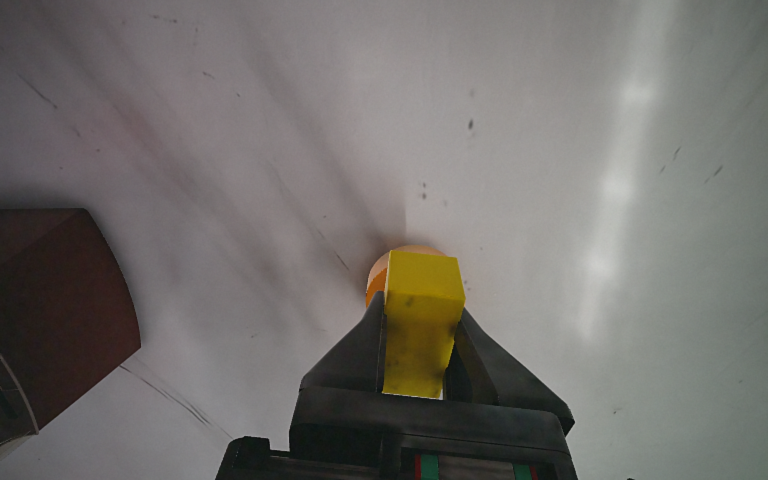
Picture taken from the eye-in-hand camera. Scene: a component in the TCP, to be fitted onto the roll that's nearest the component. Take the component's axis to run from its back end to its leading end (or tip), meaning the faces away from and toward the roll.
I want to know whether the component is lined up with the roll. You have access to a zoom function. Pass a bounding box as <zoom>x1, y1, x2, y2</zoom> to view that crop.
<zoom>300, 170, 530, 400</zoom>
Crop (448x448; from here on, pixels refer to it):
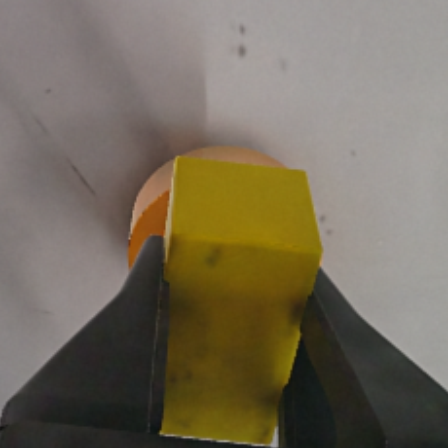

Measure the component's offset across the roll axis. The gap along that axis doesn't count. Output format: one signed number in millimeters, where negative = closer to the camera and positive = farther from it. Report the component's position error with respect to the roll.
-9.8

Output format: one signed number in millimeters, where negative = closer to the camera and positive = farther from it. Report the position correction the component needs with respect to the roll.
9.8

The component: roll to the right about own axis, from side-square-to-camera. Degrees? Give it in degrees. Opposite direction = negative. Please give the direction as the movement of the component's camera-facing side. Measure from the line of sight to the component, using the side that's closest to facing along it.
10

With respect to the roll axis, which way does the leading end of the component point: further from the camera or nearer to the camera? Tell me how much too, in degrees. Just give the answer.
3 degrees nearer

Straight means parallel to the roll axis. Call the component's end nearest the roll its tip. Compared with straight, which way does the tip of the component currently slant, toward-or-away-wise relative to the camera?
Toward the camera

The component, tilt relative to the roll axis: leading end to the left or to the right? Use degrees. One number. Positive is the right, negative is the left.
0
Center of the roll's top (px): (224, 259)
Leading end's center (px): (222, 261)
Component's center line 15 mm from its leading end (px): (224, 304)
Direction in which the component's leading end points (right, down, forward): [0.04, -0.50, 0.86]
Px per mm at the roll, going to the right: 3.8
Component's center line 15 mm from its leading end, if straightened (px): (224, 301)
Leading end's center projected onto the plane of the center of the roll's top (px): (221, 228)
